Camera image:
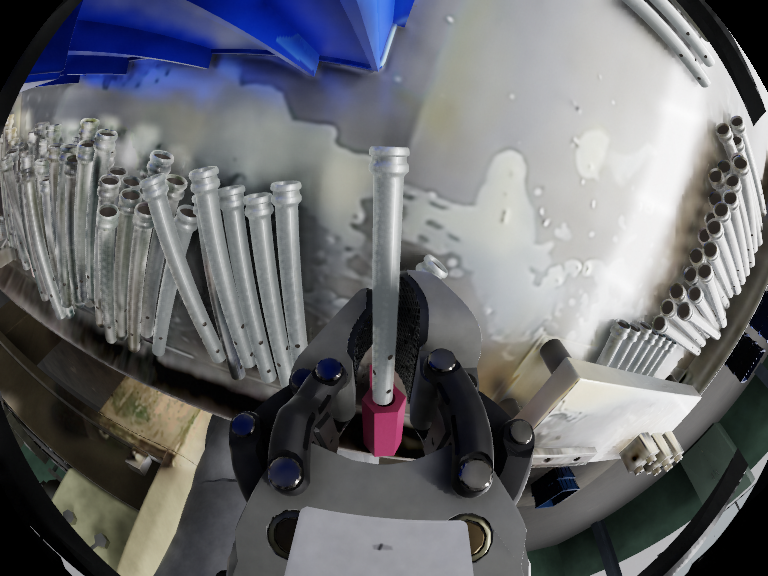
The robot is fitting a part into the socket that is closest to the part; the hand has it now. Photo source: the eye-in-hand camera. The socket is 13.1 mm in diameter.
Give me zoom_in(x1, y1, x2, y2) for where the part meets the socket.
zoom_in(330, 320, 430, 420)
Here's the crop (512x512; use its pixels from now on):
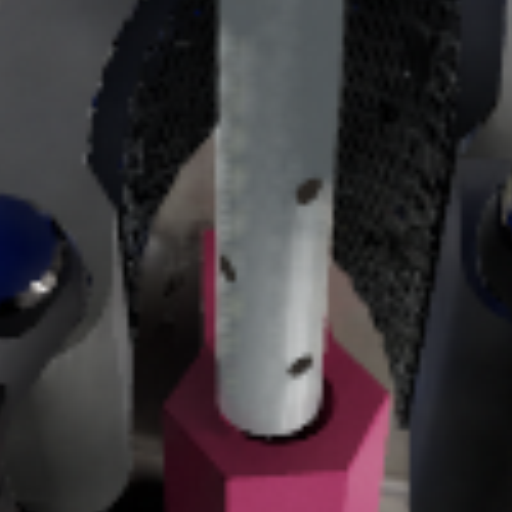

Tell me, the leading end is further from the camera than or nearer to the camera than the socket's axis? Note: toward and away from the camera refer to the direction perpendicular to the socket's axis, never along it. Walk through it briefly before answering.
Leading end at [268, 400], socket at [277, 399]
Gap along the axis ≈ 2.3 mm
Pushed straight in, it lands at [268, 413]
Its miss has a component of 13.8 px nearer to the camera
Scale that way ≈ 6.68 px/mm
Offset = 13.8 / 6.68 = 2.1 mm
Answer: Nearer
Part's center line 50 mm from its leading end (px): [279, 32]
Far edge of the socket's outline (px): [278, 357]
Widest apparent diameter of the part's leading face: 102 px
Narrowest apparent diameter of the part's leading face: 75 px
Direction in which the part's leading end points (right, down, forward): [-0.02, 0.88, 0.47]
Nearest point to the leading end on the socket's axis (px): [277, 386]
